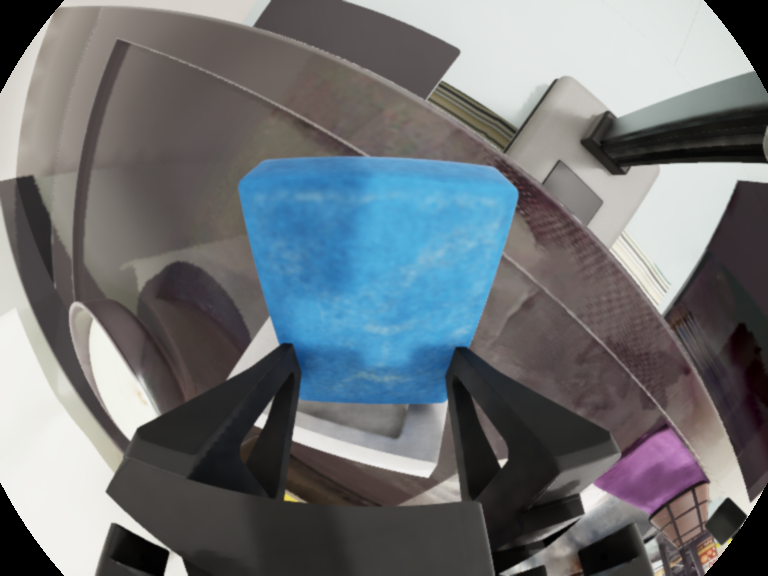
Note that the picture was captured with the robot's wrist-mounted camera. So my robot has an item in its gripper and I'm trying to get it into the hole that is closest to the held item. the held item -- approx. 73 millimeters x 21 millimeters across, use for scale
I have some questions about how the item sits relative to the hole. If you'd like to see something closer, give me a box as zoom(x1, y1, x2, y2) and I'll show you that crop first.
zoom(170, 110, 620, 560)
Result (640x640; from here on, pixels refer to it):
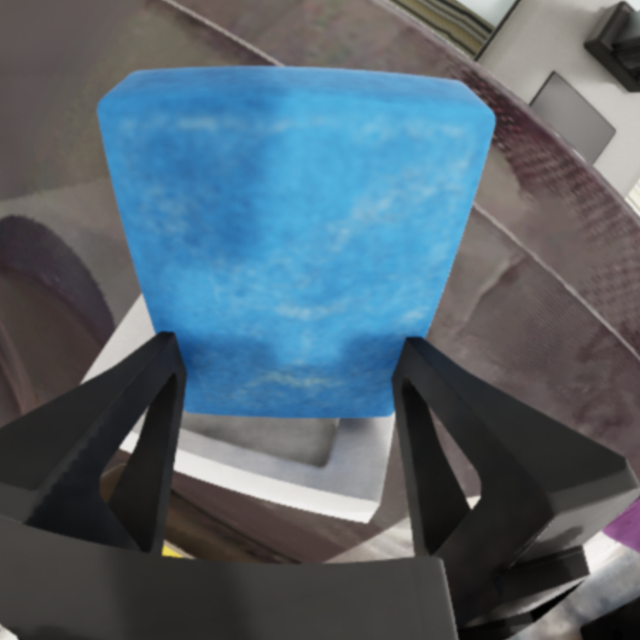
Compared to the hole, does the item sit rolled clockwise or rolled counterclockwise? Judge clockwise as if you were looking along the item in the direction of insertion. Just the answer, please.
counterclockwise
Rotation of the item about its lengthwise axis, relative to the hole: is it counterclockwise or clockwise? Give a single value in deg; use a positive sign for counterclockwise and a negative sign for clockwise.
15
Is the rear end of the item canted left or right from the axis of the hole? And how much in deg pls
right, 1 degree
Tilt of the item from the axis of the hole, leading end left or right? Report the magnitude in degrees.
left, 1 degree
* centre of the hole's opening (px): (230, 410)
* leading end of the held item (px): (288, 394)
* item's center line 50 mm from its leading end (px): (290, 297)
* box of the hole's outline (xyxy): [125, 357, 342, 469]
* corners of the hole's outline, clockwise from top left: (154, 357), (342, 406), (326, 469), (125, 408)
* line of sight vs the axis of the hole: 29 degrees
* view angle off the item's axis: 30 degrees
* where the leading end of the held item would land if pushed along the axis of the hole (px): (288, 404)
